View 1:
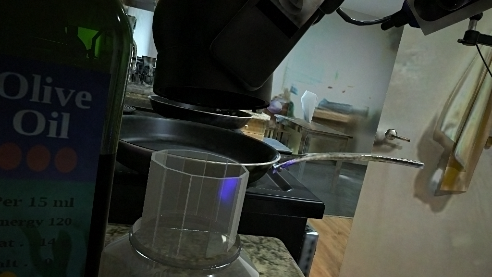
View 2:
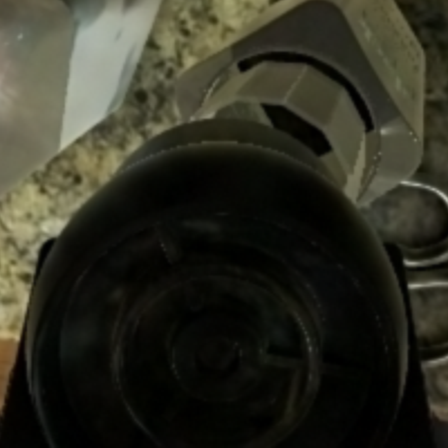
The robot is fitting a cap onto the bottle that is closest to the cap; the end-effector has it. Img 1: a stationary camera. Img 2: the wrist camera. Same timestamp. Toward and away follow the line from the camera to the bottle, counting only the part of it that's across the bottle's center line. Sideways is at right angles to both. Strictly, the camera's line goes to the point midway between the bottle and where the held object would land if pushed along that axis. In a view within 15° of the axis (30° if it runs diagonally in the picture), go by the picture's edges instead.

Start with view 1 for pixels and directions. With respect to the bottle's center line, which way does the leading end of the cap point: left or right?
right
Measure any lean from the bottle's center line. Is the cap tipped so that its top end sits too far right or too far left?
left
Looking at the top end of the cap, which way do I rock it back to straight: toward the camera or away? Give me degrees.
Toward the camera, 13°
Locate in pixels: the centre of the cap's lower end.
[212, 100]
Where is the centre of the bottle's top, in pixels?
[200, 162]
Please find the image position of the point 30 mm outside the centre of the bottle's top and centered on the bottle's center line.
[213, 91]
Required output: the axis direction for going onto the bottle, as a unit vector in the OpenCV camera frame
[-0.20, 0.97, 0.16]
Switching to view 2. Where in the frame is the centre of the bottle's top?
[257, 187]
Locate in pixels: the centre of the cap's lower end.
[223, 245]
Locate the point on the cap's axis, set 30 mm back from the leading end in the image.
[217, 338]
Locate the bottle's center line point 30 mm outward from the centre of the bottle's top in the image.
[220, 254]
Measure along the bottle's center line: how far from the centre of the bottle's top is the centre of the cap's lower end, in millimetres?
26.6 mm
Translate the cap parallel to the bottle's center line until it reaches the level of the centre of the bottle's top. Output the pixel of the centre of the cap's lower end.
[256, 187]
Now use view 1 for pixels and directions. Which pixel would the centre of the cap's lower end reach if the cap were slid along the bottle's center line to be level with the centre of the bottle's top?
[200, 162]
